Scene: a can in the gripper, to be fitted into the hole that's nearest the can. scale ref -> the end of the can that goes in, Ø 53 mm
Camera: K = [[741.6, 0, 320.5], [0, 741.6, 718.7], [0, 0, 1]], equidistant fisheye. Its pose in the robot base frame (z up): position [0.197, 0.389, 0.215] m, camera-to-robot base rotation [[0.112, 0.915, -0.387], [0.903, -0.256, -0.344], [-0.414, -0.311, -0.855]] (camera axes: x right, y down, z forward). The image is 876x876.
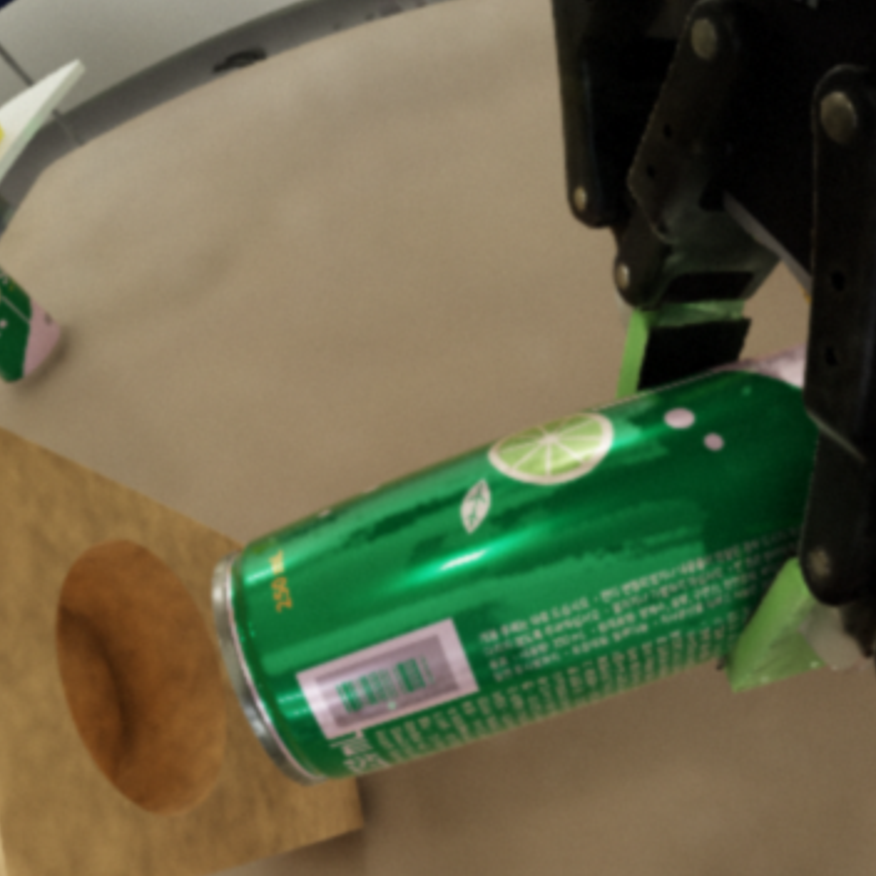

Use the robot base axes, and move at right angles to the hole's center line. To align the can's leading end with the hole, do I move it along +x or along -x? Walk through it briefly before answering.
Move toward the bottom of the picture ≈ -5.5 mm, along [0.87, -0.04, -0.49]
Move to the far side ≈ -17.8 mm, along [-0.49, 0.02, -0.87]
x: -5.5 × 0.87 + -17.8 × -0.49 = 3.9 mm
So: +x
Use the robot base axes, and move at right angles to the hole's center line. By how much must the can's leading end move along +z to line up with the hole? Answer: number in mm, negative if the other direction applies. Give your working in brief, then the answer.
Move toward the bottom of the picture ≈ -5.5 mm, along [0.87, -0.04, -0.49]
Move to the far side ≈ -17.8 mm, along [-0.49, 0.02, -0.87]
z: -5.5 × -0.49 + -17.8 × -0.87 = 18.2 mm
So: 18.2
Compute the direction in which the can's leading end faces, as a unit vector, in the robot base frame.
[0.07, -1.00, 0.03]
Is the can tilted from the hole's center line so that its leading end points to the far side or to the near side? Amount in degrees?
5 deg to the near side
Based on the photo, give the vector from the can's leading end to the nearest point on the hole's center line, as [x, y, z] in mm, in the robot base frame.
[4.0, -0.2, 18.2]
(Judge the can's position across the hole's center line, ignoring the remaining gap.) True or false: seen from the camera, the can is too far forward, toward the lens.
False
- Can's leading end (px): [273, 668]
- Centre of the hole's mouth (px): [152, 674]
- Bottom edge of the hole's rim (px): [192, 809]
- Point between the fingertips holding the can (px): [709, 551]
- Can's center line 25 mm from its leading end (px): [386, 626]
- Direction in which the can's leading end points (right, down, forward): [-0.91, 0.31, 0.29]
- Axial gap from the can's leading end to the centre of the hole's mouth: 17.0 mm
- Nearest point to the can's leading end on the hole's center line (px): [227, 651]
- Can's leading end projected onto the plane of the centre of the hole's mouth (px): [203, 687]
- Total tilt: 7 deg
